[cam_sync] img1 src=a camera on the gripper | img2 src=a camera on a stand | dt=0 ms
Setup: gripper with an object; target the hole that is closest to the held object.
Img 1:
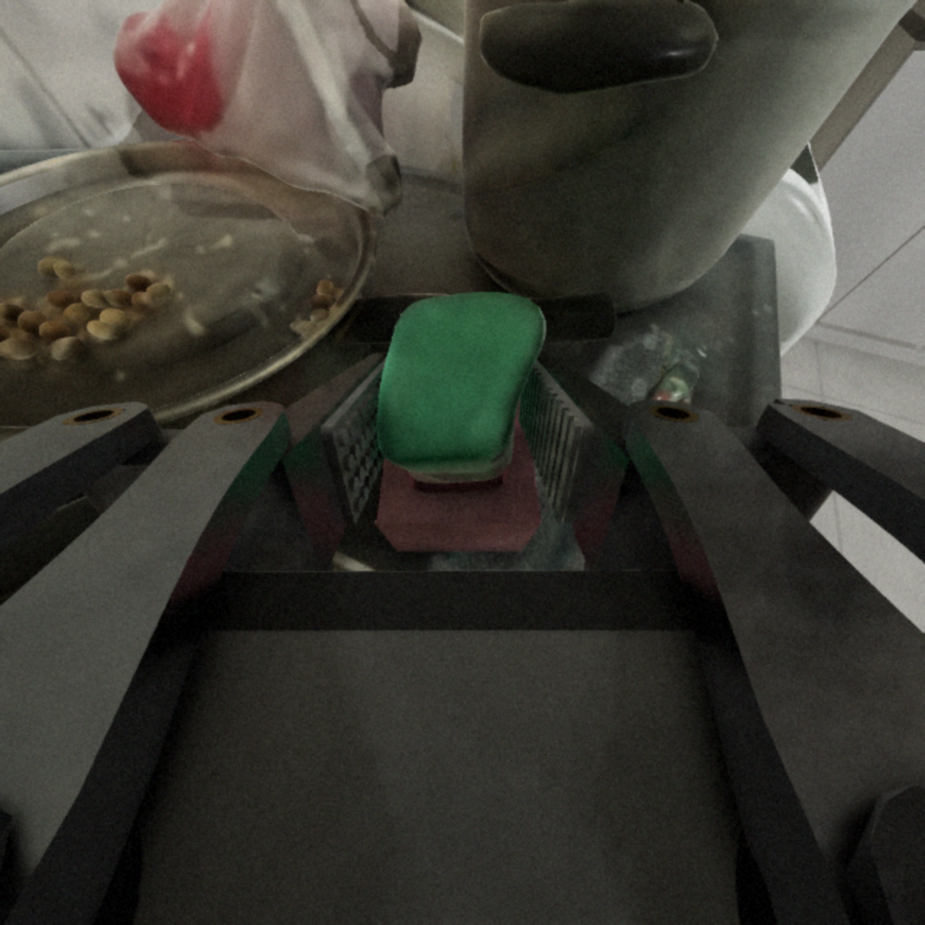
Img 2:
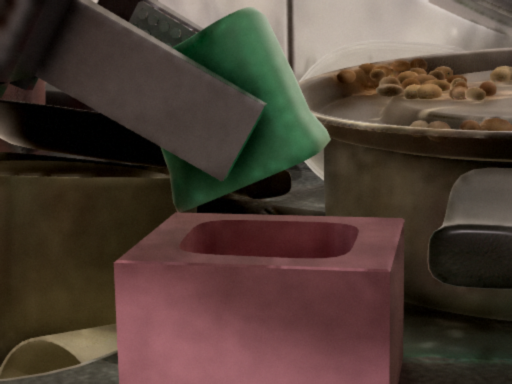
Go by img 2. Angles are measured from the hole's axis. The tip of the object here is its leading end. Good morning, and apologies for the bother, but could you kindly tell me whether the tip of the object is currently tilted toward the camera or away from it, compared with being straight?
Toward
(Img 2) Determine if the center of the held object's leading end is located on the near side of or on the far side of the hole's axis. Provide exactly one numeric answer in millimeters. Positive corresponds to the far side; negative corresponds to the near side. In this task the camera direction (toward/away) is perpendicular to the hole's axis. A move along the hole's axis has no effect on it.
0.3
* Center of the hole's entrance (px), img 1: (458,438)
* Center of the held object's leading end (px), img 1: (459,419)
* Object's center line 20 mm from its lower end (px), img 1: (458,405)
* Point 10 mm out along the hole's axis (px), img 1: (458,424)
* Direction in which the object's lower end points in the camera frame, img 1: [0.00, 0.09, 1.00]
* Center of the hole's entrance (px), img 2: (269,237)
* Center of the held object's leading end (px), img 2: (253,175)
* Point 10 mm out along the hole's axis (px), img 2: (268,204)
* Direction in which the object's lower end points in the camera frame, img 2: [0.41, 0.91, 0.11]
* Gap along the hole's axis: 18.6 mm
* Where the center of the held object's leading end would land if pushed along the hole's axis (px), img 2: (255,237)
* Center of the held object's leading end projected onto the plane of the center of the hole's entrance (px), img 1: (459,446)
